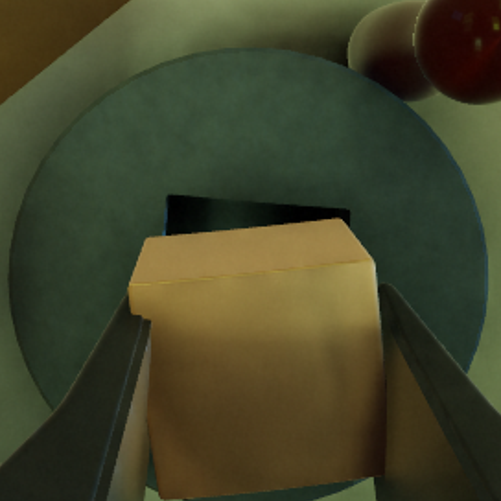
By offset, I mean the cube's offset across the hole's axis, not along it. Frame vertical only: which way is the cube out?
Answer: Toward the bottom

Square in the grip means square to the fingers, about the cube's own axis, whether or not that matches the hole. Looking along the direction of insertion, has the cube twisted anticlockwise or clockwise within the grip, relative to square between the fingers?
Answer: anticlockwise

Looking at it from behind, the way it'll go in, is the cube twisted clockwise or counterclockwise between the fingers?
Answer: counterclockwise

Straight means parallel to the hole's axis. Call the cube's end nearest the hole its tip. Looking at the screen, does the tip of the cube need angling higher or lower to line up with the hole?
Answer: Lower

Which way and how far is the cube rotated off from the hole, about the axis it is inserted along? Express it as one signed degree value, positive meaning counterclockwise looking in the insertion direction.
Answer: +11°
